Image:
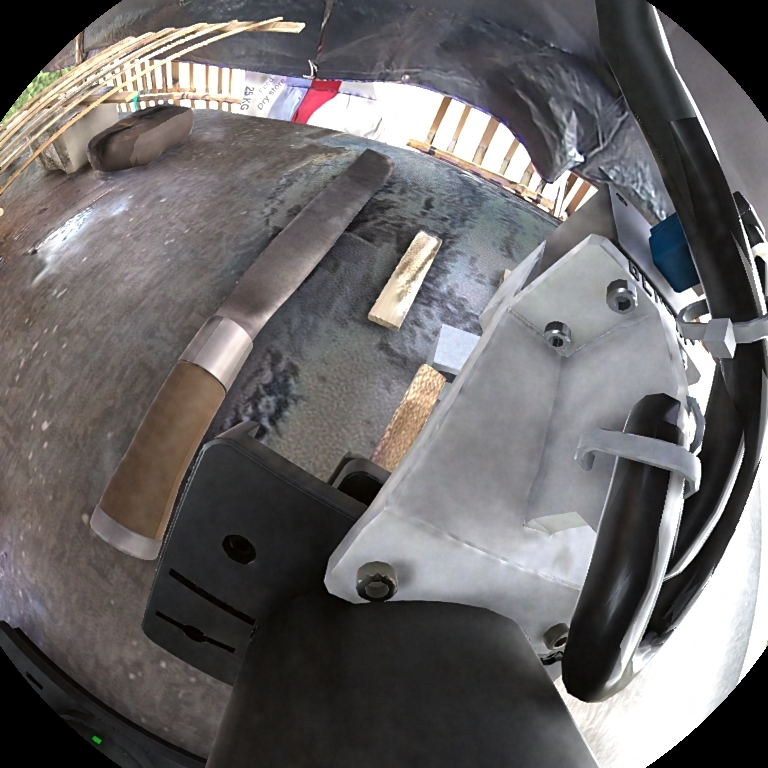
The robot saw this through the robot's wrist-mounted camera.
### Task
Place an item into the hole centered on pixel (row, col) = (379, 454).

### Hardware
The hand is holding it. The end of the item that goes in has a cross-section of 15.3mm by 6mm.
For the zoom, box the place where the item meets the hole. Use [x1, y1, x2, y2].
[350, 320, 500, 470]
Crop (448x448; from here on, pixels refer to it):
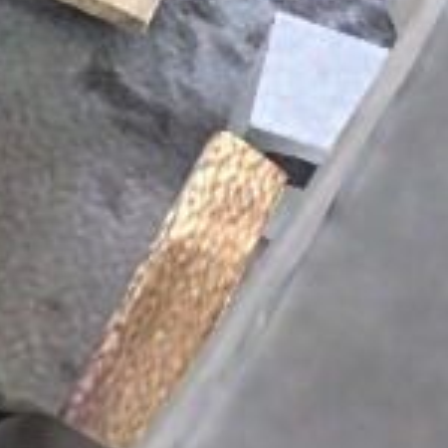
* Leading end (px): (250, 156)
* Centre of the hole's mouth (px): (311, 177)
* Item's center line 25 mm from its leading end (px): (188, 277)
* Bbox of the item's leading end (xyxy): [212, 129, 288, 181]
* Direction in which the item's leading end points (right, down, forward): [0.47, -0.82, 0.32]
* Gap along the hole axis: 4.6 mm
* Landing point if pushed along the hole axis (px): (255, 134)
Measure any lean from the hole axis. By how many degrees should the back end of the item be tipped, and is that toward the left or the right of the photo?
12°, toward the right.
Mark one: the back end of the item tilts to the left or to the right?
left
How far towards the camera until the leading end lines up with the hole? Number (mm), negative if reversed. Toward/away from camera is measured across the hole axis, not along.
-10.0
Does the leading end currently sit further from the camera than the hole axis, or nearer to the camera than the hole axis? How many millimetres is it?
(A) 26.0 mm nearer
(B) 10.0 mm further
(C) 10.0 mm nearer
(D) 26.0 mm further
C
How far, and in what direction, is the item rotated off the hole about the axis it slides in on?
19 degrees clockwise
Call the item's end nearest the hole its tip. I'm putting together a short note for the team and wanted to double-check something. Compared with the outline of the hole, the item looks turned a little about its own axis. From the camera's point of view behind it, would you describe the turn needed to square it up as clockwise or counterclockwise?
Counterclockwise
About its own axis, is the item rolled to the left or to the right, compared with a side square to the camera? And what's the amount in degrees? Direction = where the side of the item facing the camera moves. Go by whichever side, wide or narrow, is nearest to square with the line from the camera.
20 degrees right
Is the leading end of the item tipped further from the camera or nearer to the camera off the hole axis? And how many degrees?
7 degrees nearer
